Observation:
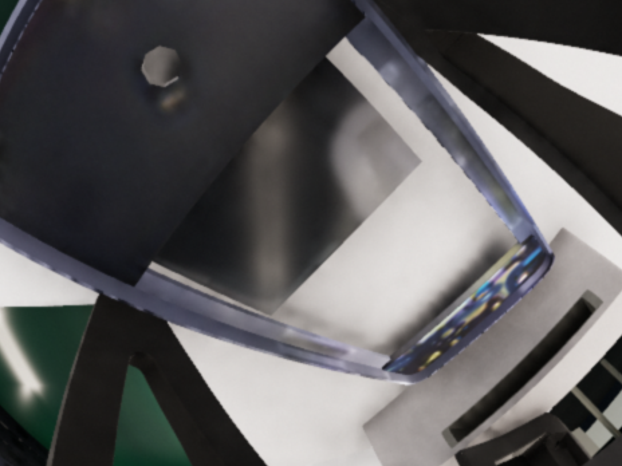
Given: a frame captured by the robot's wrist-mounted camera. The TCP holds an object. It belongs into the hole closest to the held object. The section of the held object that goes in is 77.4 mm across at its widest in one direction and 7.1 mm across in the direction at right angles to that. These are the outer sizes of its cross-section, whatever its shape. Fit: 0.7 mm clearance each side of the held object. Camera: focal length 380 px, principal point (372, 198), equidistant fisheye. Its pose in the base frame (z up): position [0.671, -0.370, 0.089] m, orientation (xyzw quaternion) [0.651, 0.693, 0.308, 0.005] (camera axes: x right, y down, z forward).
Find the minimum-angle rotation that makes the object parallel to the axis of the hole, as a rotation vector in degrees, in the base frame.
[4, -3, 1]
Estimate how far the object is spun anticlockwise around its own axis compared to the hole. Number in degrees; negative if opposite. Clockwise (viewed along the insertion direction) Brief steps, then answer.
Across its leading end, its midline runs from (420, 374) to (546, 264)
Matched to the hole, that would run from (424, 379) to (541, 260)
So it's rolled about 5° clockwise
So: -5
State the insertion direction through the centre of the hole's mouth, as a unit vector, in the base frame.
[0.59, 0.80, 0.00]
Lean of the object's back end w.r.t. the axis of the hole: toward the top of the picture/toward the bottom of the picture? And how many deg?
down, 1°
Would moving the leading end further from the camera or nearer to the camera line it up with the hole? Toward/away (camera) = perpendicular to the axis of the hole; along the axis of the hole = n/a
nearer
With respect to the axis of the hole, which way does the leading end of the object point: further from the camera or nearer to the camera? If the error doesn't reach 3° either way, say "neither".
further
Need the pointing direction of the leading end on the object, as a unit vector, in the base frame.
[0.60, 0.80, -0.09]
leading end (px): (483, 323)
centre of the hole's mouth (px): (521, 374)
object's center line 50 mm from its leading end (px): (421, 288)
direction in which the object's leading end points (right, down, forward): [0.60, 0.47, 0.65]
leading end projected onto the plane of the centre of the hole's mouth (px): (497, 332)
